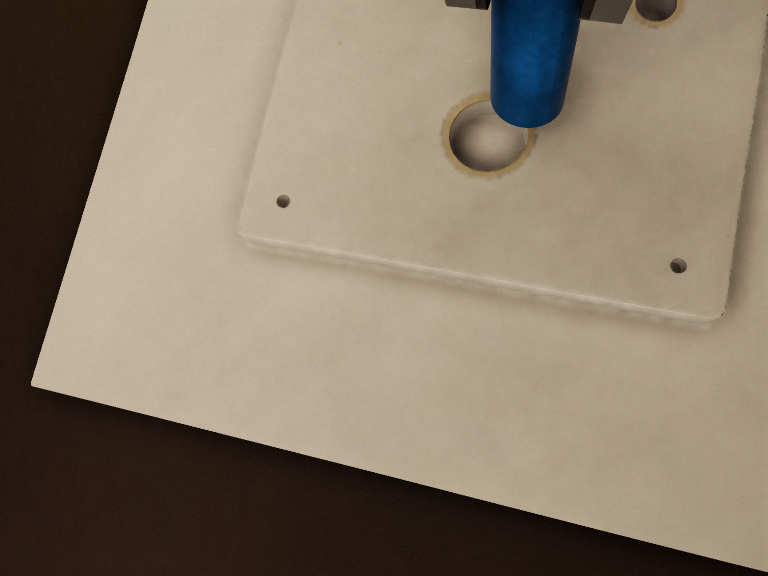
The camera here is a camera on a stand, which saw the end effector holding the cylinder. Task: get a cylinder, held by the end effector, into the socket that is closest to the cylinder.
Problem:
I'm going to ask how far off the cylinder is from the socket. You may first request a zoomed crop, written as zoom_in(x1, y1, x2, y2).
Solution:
zoom_in(440, 0, 710, 270)
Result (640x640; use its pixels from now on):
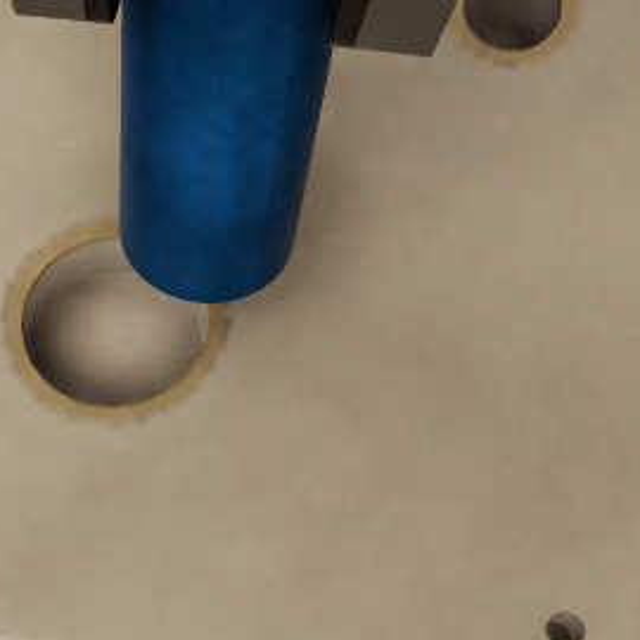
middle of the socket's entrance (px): (114, 319)

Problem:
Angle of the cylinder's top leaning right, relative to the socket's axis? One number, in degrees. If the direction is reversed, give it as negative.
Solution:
0
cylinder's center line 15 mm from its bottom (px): (217, 124)

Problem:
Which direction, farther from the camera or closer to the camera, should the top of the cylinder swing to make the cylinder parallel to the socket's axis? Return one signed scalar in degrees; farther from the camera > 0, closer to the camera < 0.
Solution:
-7

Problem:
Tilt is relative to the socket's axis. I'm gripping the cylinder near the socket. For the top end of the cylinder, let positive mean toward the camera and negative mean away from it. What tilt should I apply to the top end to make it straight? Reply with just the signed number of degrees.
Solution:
7
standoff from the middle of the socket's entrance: 9 mm
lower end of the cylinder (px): (205, 234)

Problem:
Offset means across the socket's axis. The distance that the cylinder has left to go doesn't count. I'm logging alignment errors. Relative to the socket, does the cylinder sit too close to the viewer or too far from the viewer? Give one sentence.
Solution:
It sits too far from the viewer.

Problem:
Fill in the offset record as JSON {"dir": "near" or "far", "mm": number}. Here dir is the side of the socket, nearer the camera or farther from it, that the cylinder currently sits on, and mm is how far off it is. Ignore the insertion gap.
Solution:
{"dir": "far", "mm": 4}
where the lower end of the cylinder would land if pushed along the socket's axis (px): (200, 278)

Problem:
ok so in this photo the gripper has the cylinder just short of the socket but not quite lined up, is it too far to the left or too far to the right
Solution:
too far to the right

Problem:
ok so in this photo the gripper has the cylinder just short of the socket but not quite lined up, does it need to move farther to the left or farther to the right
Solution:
farther to the left
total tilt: 7 deg
